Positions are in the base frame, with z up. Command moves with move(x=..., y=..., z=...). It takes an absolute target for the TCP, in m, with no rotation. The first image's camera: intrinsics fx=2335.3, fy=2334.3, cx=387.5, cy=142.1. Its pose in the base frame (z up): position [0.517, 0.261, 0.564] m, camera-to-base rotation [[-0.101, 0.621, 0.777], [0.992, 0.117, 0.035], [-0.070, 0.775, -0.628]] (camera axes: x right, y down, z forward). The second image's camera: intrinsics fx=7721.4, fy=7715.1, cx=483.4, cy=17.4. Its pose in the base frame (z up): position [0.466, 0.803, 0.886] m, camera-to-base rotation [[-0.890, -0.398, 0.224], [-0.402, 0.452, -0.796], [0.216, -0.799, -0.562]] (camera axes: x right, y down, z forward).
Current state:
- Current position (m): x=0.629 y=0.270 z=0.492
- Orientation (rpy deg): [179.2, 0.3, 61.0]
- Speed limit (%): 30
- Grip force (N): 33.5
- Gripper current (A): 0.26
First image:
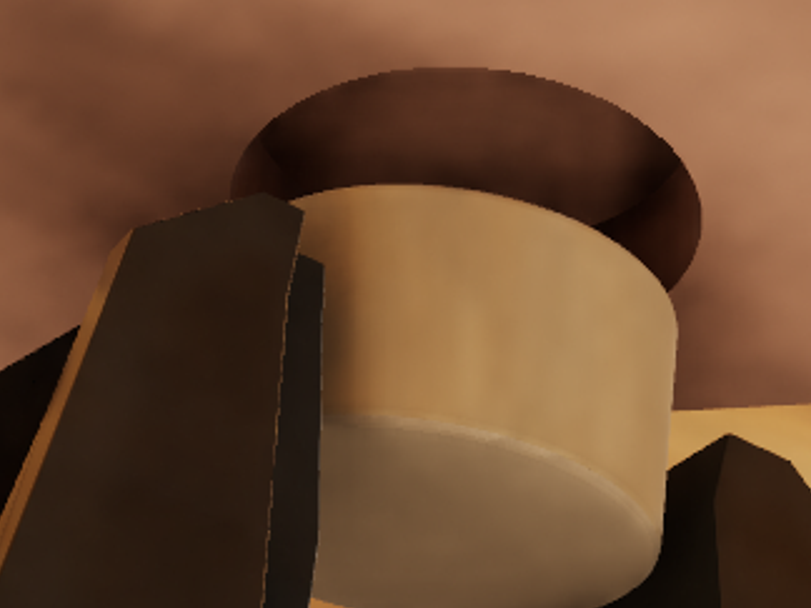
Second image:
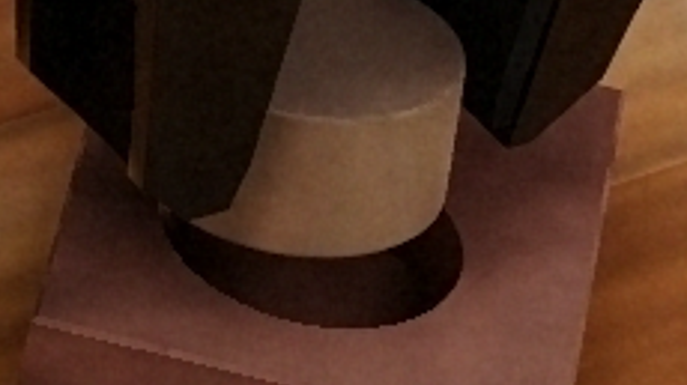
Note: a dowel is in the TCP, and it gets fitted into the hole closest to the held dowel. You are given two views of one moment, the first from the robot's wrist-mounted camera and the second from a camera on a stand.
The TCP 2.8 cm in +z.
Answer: move(x=0.629, y=0.270, z=0.520)
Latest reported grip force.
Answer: 33.5 N
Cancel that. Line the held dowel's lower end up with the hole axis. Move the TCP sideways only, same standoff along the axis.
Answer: move(x=0.626, y=0.271, z=0.492)
